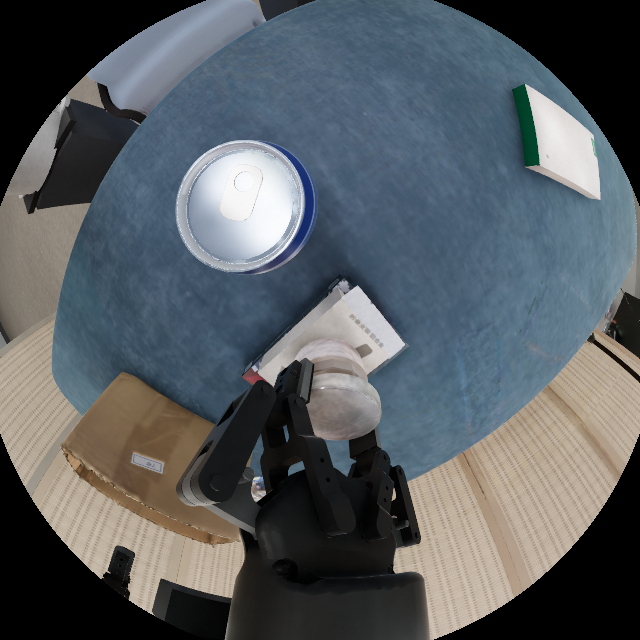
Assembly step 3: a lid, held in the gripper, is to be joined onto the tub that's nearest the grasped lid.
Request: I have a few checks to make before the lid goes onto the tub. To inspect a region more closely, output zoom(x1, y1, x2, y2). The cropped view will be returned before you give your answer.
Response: zoom(260, 340, 400, 480)
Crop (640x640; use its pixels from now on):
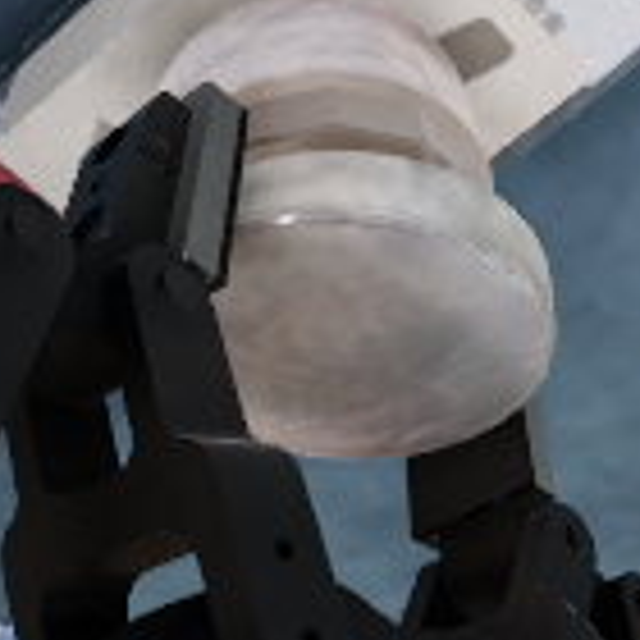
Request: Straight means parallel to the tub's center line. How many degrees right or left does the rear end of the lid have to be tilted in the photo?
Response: 8° right.
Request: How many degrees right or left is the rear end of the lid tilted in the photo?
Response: 8° left.
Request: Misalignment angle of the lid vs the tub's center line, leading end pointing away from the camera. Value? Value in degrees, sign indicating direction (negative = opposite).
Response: -5
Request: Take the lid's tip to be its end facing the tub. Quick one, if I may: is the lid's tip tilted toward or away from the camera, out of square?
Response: Toward
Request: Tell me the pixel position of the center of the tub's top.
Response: (324, 261)
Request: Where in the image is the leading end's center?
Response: (348, 289)
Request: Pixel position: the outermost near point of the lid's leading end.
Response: (331, 145)
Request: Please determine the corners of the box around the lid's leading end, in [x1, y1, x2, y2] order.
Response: [151, 145, 549, 399]
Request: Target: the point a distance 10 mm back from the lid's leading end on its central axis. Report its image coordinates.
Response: (344, 343)
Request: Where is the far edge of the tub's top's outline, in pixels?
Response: (336, 371)
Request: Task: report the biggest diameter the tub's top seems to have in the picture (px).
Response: 342 px
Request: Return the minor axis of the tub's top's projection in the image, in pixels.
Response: 243 px
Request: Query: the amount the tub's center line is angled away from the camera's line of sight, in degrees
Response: 44°
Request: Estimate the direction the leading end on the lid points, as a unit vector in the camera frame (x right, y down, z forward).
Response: [0.11, -0.50, 0.86]
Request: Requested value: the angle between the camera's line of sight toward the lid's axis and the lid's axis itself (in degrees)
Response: 51°
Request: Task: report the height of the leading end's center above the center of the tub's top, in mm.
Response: 7.0 mm
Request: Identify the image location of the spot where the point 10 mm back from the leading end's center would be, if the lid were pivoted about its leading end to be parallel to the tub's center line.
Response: (354, 339)
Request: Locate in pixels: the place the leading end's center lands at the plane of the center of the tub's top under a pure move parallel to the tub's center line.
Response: (344, 257)
